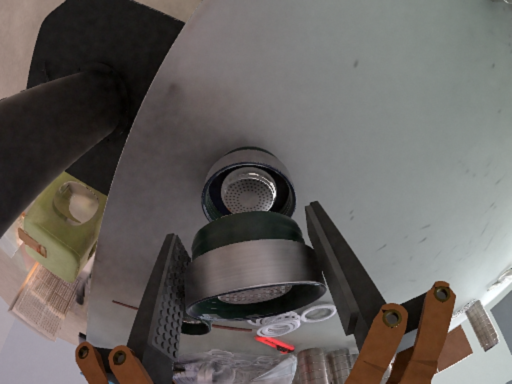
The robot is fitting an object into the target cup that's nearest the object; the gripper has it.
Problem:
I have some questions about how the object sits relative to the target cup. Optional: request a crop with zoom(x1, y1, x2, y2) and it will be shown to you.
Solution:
zoom(110, 60, 390, 340)
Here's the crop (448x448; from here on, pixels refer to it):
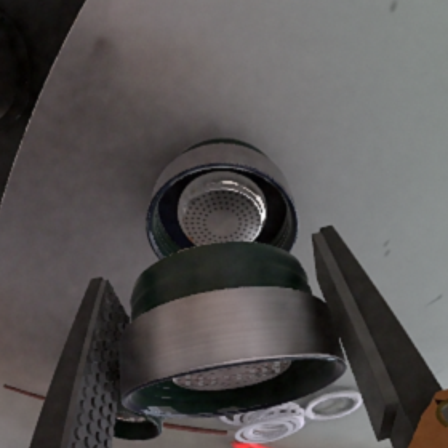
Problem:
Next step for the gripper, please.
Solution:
Tilt the object's back end 8.0° to the left and 15.4° toward the viewer, pivoting on its leading end. Shift the object 1.1 mm to the right and 5.9 mm away from the viewer. Then slide it straight in.
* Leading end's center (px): [219, 291]
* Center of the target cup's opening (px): [222, 232]
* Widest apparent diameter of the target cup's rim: 145 px
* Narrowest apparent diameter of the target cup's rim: 117 px
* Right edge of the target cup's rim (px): [295, 232]
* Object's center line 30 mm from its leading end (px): [232, 375]
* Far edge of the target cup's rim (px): [221, 284]
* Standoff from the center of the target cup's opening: 41.9 mm
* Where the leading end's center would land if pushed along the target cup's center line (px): [219, 221]
